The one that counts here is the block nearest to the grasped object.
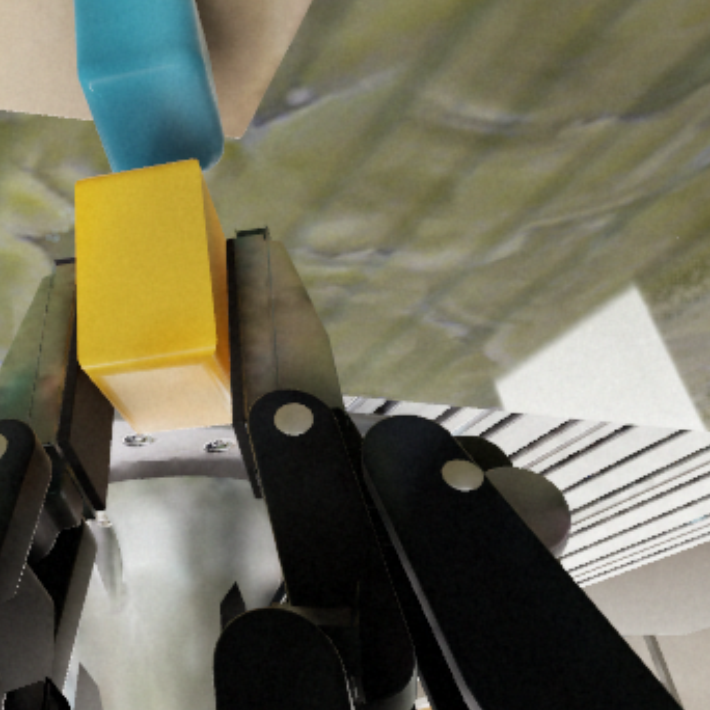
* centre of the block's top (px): (159, 136)
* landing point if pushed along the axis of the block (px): (150, 158)

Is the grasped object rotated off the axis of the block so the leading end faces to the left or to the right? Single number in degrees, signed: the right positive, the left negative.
2.3

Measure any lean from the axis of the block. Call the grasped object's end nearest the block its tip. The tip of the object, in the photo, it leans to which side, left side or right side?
right

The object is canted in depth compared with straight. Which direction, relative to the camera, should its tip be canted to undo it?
Away from the camera

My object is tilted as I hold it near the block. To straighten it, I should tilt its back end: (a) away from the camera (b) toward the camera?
b

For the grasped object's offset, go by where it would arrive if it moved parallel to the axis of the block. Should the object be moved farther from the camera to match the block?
No

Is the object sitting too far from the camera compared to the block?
Yes
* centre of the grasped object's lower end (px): (157, 217)
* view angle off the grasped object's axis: 59.8°

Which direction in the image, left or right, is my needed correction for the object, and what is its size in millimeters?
Right, 2 mm

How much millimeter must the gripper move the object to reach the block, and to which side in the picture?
2 mm to the right
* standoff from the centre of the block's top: 13 mm
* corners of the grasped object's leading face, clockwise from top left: (70, 176), (196, 151), (231, 252), (126, 269)
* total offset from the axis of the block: 5 mm
